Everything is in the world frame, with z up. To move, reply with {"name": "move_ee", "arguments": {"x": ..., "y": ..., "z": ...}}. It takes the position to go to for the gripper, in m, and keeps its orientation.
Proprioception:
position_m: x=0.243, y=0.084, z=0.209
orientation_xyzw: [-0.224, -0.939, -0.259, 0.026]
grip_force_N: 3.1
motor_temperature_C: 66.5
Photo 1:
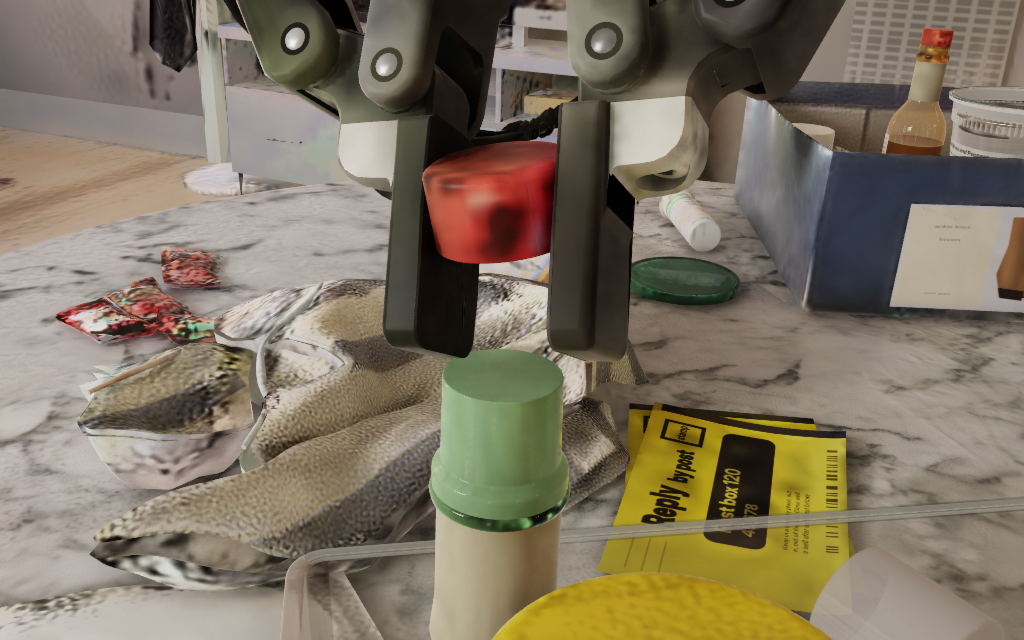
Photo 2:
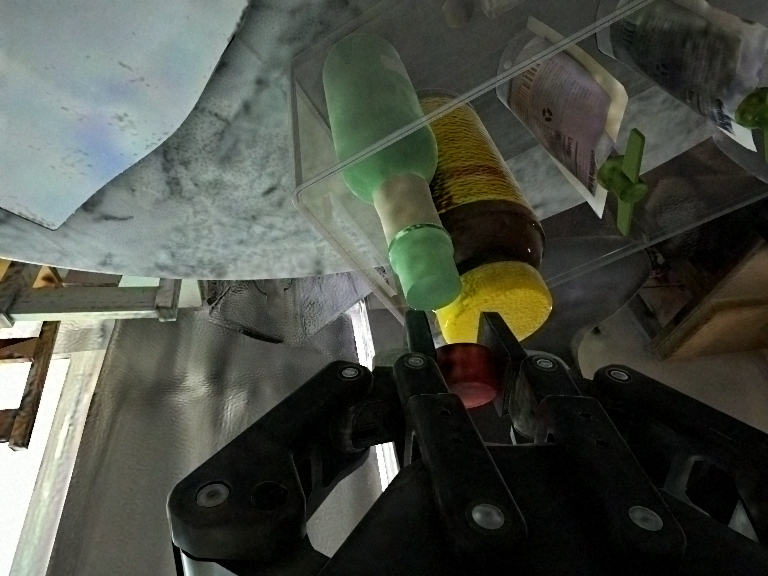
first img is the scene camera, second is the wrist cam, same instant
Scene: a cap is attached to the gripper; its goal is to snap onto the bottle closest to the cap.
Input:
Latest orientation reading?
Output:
[-0.224, -0.939, -0.259, 0.026]

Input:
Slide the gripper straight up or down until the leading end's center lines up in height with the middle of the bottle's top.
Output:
{"name": "move_ee", "arguments": {"x": 0.243, "y": 0.084, "z": 0.182}}
